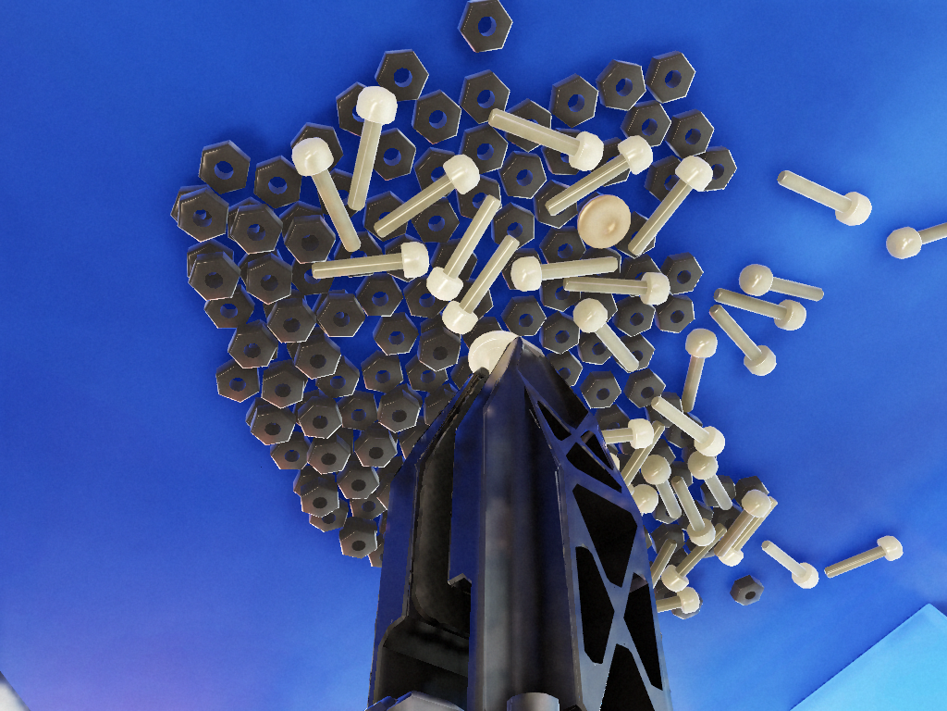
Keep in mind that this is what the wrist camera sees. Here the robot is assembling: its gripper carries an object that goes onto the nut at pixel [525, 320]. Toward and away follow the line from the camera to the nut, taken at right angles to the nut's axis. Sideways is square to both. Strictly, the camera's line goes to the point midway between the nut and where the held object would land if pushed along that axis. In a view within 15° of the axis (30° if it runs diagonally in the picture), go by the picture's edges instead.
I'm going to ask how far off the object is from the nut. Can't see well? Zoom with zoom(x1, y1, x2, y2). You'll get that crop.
zoom(400, 240, 580, 420)
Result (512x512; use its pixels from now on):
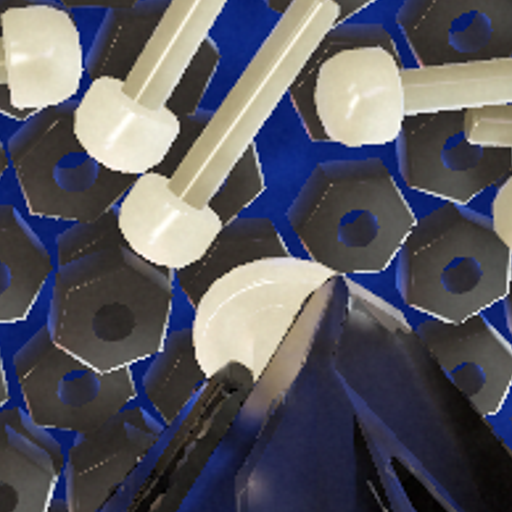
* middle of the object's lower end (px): [283, 327]
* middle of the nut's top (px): [358, 228]
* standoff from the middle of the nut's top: 7 mm
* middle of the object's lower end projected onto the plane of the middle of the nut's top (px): [260, 276]
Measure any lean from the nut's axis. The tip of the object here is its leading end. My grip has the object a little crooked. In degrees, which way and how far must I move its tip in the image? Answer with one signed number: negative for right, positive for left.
16°
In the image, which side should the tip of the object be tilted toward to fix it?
Left
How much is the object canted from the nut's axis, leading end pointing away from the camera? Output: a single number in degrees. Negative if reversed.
-4
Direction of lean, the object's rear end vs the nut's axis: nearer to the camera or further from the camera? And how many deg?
further, 4 deg
